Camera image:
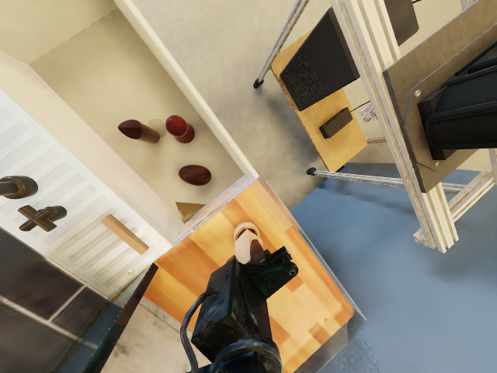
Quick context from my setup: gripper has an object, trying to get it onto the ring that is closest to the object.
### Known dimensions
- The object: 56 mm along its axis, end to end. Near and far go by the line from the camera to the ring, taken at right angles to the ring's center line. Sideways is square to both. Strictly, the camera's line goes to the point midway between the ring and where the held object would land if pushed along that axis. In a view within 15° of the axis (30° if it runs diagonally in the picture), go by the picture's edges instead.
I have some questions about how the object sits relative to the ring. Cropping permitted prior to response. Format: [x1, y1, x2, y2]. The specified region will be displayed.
[200, 180, 300, 280]
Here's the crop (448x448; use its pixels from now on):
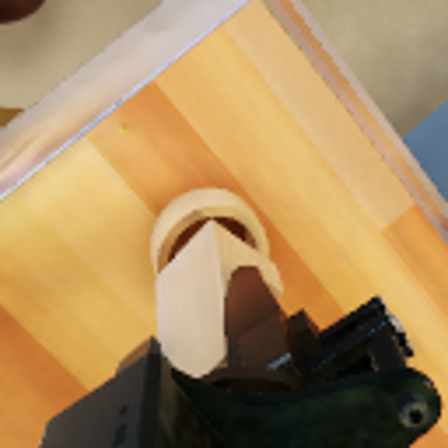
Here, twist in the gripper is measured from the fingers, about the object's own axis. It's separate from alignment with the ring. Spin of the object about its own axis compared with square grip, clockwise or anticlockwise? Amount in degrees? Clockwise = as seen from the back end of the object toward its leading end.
Anticlockwise, 13 degrees
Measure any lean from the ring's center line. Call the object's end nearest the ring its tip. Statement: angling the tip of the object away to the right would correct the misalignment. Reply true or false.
false
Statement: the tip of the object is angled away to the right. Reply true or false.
true
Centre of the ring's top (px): (213, 259)
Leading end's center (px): (216, 271)
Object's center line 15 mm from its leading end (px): (221, 301)
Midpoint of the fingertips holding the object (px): (206, 324)
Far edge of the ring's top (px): (234, 306)
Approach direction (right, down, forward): [-0.22, -0.17, 0.96]
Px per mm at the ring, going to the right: 2.9
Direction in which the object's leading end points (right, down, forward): [-0.11, -0.29, 0.95]
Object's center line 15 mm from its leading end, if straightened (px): (226, 295)
